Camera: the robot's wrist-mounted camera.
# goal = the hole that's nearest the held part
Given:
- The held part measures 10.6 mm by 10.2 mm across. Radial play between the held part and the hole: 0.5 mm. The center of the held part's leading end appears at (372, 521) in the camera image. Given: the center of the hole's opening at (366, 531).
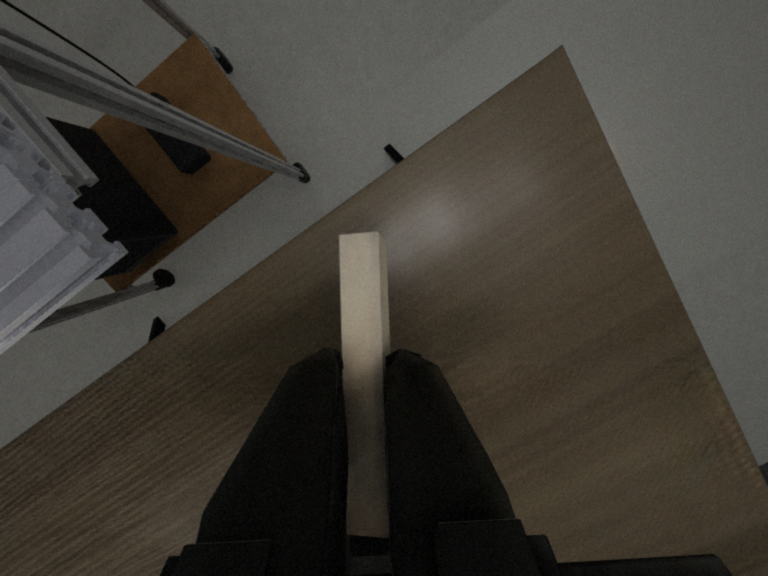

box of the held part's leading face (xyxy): [345, 506, 396, 539]
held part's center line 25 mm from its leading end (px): (369, 413)
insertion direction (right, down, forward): [0.05, 0.97, 0.24]
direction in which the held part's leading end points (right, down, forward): [0.04, 1.00, -0.09]
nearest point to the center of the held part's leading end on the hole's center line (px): (365, 511)
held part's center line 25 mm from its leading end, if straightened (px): (365, 431)
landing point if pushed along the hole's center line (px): (374, 541)

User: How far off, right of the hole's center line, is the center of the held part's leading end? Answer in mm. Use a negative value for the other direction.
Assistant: 1.7

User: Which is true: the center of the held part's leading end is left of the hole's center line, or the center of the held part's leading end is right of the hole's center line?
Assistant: right

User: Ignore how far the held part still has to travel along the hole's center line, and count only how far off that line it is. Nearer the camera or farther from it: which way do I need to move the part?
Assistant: Farther from it.

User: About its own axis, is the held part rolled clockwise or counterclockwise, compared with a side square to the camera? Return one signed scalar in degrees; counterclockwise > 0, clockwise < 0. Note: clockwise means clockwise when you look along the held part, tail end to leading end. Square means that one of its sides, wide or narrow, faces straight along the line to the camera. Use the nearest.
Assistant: -14

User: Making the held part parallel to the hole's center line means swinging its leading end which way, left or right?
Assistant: right

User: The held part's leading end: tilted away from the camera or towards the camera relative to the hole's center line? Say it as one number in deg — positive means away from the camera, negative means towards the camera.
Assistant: -19

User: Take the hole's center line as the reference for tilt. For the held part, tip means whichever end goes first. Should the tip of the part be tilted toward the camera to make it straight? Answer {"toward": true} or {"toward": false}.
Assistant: {"toward": false}

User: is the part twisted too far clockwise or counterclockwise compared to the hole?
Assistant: clockwise

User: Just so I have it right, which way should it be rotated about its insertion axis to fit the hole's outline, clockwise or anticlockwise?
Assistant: Anticlockwise

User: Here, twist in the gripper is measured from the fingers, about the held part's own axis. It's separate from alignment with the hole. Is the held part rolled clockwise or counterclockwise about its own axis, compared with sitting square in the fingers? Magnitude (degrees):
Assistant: 12 deg clockwise
